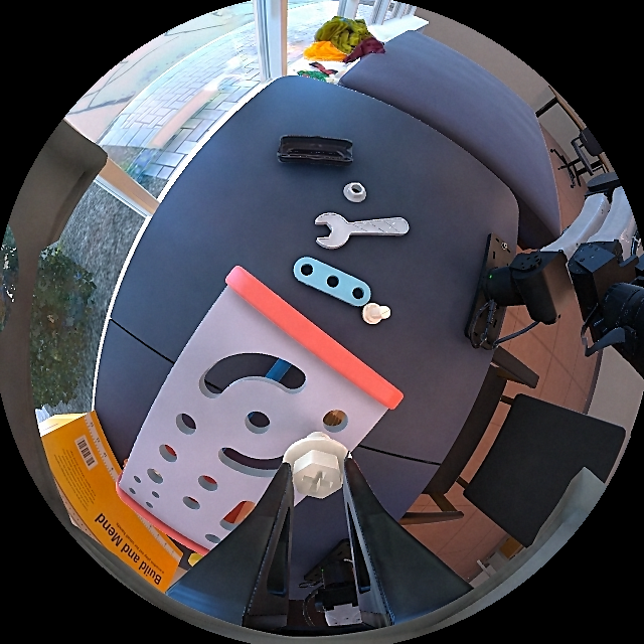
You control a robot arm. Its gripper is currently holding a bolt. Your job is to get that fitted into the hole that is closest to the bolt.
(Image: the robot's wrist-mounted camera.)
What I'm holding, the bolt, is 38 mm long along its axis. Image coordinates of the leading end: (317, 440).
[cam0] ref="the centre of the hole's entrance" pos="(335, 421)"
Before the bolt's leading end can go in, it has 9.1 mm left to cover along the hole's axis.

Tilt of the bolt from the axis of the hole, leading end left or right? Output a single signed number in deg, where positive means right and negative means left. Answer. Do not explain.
5

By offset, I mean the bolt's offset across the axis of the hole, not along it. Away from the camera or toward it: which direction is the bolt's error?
Away from the camera.

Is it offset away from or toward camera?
Away

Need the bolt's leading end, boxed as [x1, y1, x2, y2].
[306, 430, 328, 449]

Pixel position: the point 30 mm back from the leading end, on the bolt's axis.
(316, 471)

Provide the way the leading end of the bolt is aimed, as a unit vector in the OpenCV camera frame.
[-0.01, -0.01, 1.00]

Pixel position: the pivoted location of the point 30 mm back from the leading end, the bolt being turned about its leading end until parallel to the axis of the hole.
(322, 471)

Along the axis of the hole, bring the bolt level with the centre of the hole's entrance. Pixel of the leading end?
(316, 433)
